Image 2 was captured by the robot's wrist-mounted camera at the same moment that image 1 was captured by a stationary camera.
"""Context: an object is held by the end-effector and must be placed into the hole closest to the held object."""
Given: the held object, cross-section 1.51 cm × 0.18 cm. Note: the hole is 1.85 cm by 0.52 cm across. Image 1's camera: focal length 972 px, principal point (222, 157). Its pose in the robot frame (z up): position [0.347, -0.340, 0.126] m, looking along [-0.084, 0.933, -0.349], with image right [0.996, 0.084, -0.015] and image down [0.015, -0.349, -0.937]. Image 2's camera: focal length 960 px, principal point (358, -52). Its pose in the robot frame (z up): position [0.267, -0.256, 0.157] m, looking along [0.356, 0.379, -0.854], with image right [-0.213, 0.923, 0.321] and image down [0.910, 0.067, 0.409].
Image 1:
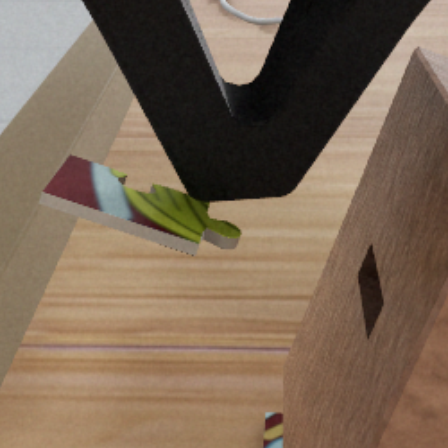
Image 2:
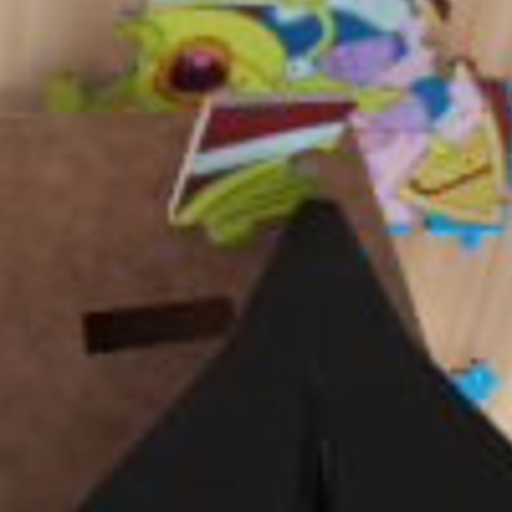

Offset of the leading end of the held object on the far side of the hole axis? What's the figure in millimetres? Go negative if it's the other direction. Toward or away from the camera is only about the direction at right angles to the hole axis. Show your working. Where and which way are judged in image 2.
Image 2: leading end at (226, 236), hole at (161, 324)
Image 1: leading end at (239, 239), hole at (369, 288)
Let g be the gap along the axis, d the offset away from image 2's camera, and s the offset to the right in image 2
s ≈ 3.2 mm
In image 2 it looks 10.9 mm out along the axis: 0.47 g + 0.88 d - 0.02 s = 10.9
In image 1 it looks 17.7 mm out along the axis: 0.98 g + 0.17 d + 0.14 s = 17.7
Solving: g = 17.0 mm, d = 3.4 mm
=> +3.4
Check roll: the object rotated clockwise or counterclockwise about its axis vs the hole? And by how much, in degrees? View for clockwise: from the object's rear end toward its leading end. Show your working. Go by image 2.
Across its leading end, its midline runs from (205, 238) to (247, 234)
Matched to the hole, that would run from (205, 238) to (247, 234)
So it's rolled about 0°
=> 0°
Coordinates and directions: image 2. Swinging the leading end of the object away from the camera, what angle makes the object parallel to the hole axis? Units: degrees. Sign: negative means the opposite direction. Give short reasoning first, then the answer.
If it were straight, the object would be seen about 33° from end-on
It's seen about 34° from end-on
Its rear end leans 34 - 33 = 1° away from the camera, so its leading end points toward the camera
=> +1
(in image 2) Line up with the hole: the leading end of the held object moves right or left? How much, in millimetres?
left, 3.2 mm
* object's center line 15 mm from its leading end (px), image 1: (129, 202)
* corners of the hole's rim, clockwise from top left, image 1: (371, 241), (384, 303), (367, 340), (357, 275)
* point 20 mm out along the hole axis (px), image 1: (219, 236)
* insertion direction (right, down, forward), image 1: [0.94, 0.33, 0.04]
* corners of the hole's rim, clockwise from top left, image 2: (82, 313), (230, 295), (238, 334), (86, 355)
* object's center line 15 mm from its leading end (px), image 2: (259, 157)
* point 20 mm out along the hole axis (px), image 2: (195, 236)
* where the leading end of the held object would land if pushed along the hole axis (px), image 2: (196, 309)
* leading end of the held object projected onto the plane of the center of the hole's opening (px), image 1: (363, 282)
